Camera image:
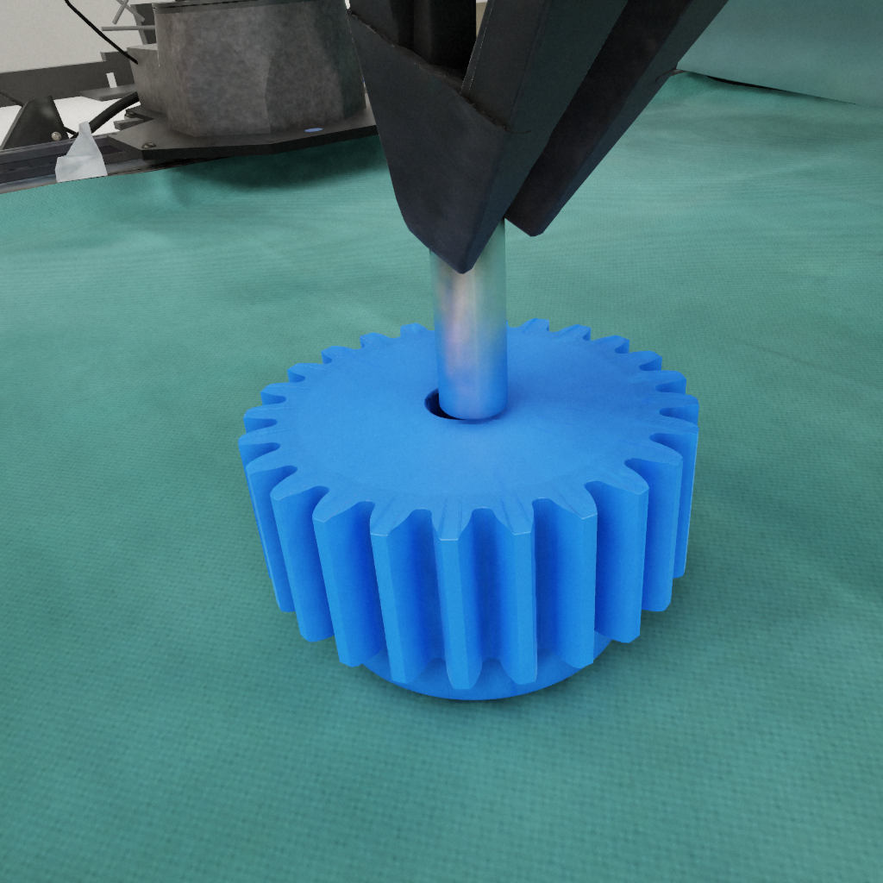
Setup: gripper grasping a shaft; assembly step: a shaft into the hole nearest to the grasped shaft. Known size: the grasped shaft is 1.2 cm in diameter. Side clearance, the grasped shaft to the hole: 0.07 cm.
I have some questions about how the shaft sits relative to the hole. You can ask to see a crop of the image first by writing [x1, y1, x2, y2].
[380, 270, 620, 510]
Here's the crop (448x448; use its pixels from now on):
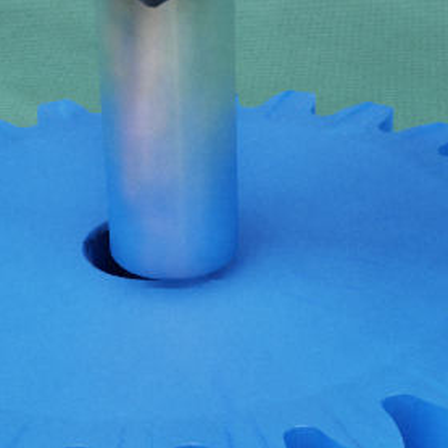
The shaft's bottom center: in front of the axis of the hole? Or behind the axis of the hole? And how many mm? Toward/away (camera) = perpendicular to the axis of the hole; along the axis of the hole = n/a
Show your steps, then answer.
Bottom at (174, 250), hole at (158, 242)
Gap along the axis ≈ 0.9 mm
Pushed straight in, it lands at (175, 259)
Its miss has a component of 18.0 px toward the viewer
Scale that way ≈ 4.91 px/mm
Offset = 18.0 / 4.91 = 3.7 mm
Answer: In front, 3.7 mm
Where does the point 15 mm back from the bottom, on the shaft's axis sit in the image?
(168, 102)
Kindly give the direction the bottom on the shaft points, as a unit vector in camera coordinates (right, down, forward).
[0.06, 0.86, 0.52]
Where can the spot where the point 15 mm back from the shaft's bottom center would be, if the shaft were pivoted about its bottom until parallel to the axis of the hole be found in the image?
(165, 101)
